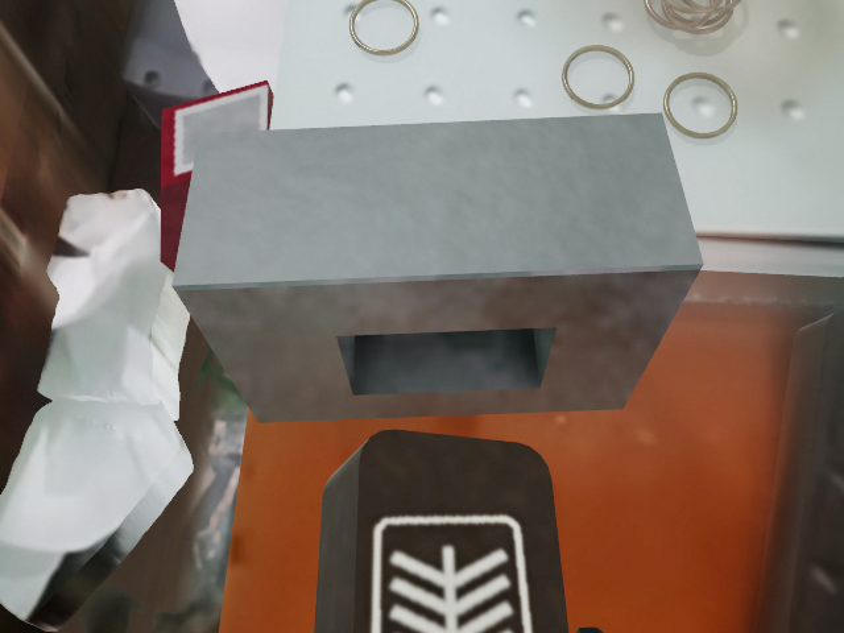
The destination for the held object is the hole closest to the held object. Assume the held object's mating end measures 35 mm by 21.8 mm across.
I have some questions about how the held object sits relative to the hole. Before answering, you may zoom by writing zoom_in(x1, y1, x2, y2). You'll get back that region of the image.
zoom_in(210, 213, 630, 633)
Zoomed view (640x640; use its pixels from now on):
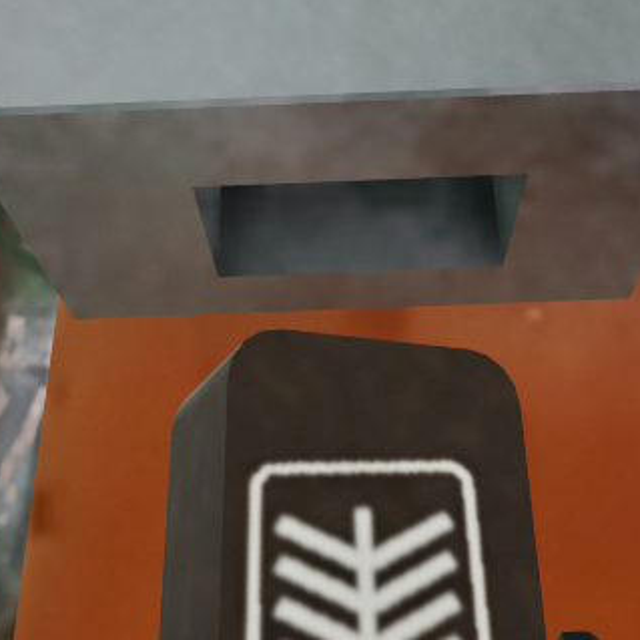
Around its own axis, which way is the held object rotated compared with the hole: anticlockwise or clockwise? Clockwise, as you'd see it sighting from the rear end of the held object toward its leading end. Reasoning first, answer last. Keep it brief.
Across its leading end, its midline runs from [216, 356] to [453, 379]
Matched to the hole, that would run from [211, 373] to [468, 363]
So it's rolled about 24° clockwise
Final answer: Clockwise
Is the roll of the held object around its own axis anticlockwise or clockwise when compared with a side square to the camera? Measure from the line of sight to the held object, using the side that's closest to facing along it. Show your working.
Across its leading end, its midline runs from [216, 356] to [453, 379]
Square to the camera, that would run from [211, 373] to [468, 363]
So it's rolled about 24° clockwise
Final answer: Clockwise
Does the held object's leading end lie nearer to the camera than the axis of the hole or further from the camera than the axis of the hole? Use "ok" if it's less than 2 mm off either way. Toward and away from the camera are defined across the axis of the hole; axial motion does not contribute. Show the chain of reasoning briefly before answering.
Leading end at [339, 368], hole at [360, 229]
Gap along the axis ≈ 18.2 mm
Pushed straight in, it lands at [334, 230]
Its miss has a component of 0.5 px nearer to the camera
Scale that way ≈ 3.48 px/mm
Offset = 0.5 / 3.48 = 0.1 mm
Final answer: ok
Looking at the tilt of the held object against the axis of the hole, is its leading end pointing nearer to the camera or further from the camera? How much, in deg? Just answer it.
Nearer, 1 degree
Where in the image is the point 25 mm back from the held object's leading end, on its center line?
[348, 595]
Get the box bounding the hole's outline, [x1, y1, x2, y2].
[192, 173, 528, 277]
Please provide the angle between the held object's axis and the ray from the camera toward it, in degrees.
72 degrees
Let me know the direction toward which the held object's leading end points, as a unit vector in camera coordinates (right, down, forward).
[-0.03, -0.88, 0.48]
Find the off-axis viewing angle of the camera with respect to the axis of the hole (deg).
64 degrees
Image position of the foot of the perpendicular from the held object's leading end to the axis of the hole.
[366, 368]
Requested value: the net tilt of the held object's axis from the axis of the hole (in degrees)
1 degree
